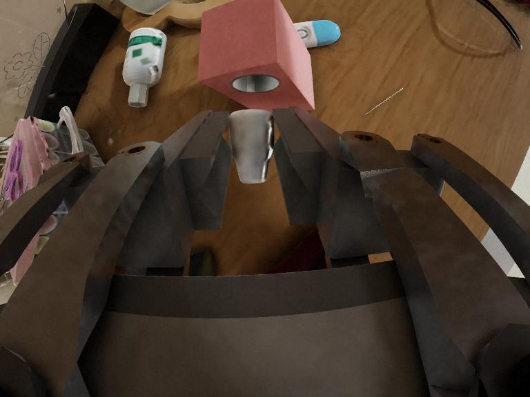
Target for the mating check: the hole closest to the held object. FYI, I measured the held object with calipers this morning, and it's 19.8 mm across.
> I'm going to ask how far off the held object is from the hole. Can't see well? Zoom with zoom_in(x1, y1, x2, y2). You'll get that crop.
zoom_in(180, 50, 370, 240)
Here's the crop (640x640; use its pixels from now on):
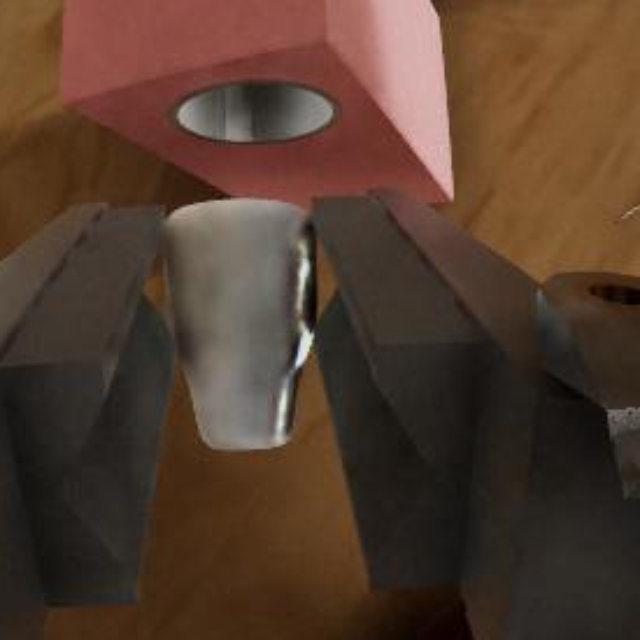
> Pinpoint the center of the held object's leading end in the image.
(238, 214)
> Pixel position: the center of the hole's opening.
(255, 114)
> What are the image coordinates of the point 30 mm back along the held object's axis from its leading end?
(243, 446)
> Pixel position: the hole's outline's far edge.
(255, 141)
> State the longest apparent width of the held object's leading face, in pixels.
151 px
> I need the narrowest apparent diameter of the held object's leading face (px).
35 px
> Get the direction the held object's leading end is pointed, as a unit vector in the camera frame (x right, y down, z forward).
[-0.02, -0.99, -0.10]
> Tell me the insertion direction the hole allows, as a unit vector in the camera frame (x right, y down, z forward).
[-0.03, -1.00, -0.06]
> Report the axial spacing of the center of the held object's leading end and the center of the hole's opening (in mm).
14.9 mm
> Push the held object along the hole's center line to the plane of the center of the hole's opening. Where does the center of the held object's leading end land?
(236, 108)
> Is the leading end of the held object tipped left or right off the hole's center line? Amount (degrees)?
0°
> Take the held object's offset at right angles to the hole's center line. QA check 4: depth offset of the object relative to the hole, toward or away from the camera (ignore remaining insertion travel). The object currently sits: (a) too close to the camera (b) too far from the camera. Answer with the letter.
a
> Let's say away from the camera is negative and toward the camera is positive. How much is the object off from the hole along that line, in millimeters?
+2.3 mm
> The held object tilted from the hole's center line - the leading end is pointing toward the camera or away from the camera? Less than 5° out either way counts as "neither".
neither
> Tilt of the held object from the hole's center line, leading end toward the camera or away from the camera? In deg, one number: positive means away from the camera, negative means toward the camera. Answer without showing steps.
-2
